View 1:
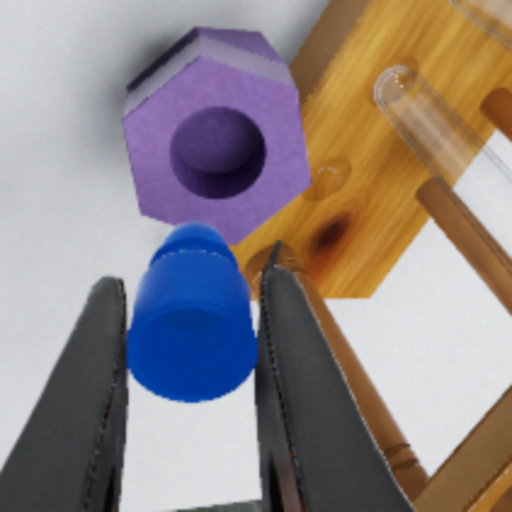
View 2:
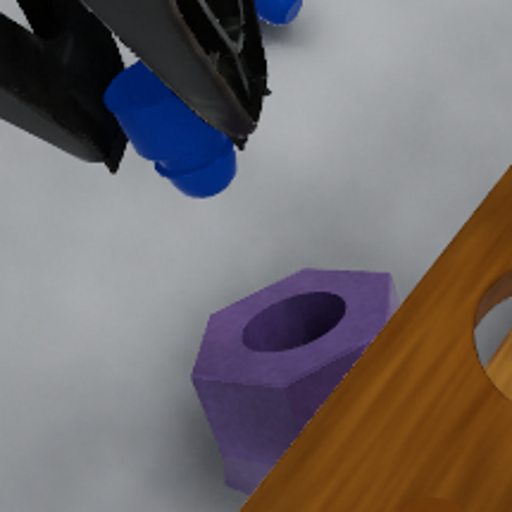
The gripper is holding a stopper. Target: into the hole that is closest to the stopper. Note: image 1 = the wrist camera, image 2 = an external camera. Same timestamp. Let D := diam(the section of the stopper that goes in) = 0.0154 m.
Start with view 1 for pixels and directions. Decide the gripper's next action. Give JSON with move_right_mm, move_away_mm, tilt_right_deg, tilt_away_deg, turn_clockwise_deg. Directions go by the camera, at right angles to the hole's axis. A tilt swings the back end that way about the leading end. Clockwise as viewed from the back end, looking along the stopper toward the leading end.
{"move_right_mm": 4.2, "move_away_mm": -2.6, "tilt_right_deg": 1, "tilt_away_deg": -12, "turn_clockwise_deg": 0}
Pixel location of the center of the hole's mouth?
[217, 153]
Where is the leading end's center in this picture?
[194, 241]
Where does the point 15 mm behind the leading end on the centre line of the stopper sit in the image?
[192, 321]
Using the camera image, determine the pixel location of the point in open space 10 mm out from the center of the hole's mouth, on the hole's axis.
[219, 175]
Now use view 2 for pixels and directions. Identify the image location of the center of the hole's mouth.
[294, 321]
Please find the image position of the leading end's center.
[212, 184]
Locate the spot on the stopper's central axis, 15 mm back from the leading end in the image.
[171, 105]
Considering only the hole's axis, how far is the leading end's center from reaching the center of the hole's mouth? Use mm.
27.3 mm
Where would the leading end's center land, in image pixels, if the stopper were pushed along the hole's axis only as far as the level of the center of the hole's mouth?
[266, 333]
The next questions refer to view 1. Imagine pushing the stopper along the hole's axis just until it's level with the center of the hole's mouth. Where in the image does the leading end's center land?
[195, 167]
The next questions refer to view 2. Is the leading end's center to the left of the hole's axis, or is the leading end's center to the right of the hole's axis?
left
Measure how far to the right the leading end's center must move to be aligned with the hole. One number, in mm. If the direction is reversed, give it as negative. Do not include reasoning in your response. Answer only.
+4.9
